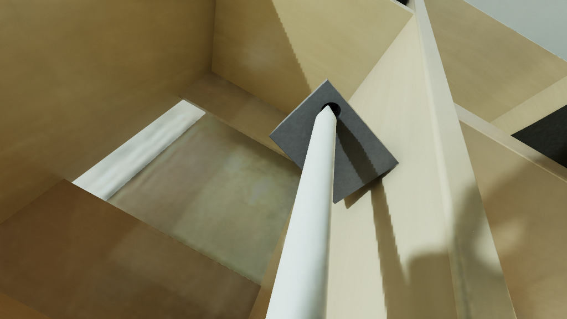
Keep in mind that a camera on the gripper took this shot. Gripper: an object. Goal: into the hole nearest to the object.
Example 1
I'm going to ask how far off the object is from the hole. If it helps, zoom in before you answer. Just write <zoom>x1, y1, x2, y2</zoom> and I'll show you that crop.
<zoom>270, 70, 370, 170</zoom>
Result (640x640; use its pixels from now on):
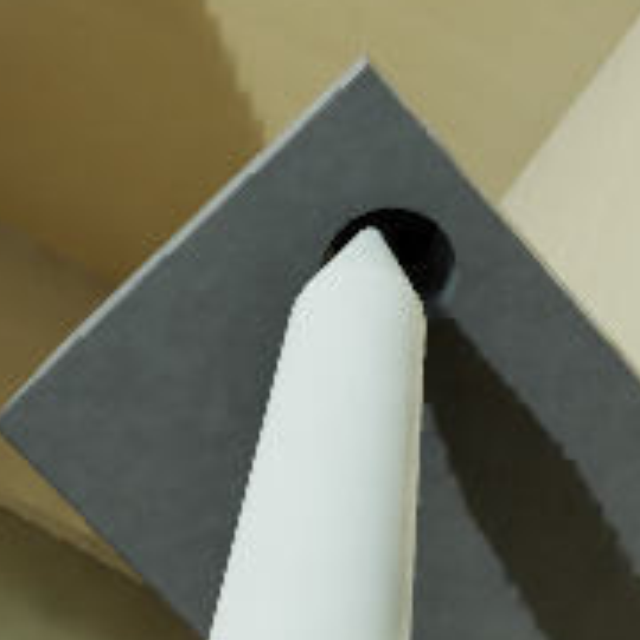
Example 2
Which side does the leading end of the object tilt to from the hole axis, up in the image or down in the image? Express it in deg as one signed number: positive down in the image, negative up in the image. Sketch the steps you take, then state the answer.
Leading end at (370, 237)
50 mm back along its center line: (313, 611)
If it were straight, that would be at (378, 413)
The difference has a component of 209.6 px down in the image
At about 20.75 px/mm, that's 209.6 / 20.75 = 10.1 mm
Its tail end leans asin(10.1 / 50) = 12° that way, so its leading end points up in the image
Answer: -12
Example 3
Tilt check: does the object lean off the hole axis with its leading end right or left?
right
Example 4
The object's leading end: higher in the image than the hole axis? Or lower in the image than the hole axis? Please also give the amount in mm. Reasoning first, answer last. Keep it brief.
Leading end at (370, 237), hole at (388, 276)
Gap along the axis ≈ 1.3 mm
Pushed straight in, it lands at (370, 234)
Its miss has a component of 41.2 px up in the image
Scale that way ≈ 12.9 px/mm
Offset = 41.2 / 12.9 = 3.2 mm
Answer: higher, 3.2 mm
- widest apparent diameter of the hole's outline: 141 px
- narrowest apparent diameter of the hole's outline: 132 px
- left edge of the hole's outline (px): (319, 274)
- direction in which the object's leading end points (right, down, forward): [0.22, -0.56, 0.80]
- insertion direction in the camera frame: [0.19, -0.38, 0.90]
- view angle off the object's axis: 20 degrees
